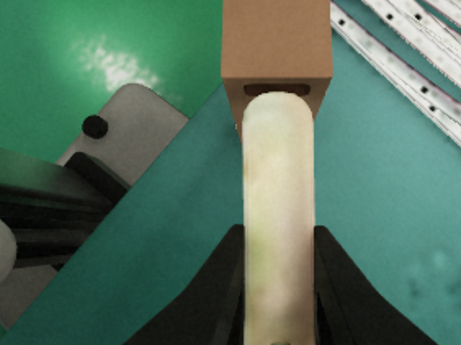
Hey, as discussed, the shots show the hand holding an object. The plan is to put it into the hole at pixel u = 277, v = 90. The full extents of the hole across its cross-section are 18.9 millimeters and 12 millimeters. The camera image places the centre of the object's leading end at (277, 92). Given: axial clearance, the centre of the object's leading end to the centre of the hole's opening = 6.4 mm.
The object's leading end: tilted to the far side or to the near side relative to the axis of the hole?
near side

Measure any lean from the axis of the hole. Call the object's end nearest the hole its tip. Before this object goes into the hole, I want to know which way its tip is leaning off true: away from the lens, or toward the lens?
Toward the lens

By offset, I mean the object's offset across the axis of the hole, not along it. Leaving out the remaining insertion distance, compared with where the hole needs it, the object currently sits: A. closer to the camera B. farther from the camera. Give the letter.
A

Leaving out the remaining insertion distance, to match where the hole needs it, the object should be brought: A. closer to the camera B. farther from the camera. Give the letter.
B

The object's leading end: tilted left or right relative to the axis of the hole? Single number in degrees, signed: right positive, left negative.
0

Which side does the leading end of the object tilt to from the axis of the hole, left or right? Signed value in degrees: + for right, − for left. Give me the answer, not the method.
0

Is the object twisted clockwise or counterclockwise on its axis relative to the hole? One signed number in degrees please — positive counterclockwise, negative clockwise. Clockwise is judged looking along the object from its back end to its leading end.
-2

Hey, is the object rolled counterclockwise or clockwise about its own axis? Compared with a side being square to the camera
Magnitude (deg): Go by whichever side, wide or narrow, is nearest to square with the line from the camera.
clockwise, 3°
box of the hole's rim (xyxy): [243, 83, 312, 96]
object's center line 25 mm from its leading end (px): (278, 196)
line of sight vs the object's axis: 88°
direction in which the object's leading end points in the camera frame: [0.00, -1.00, 0.05]
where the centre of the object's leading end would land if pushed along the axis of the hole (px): (277, 67)
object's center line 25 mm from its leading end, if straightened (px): (278, 197)
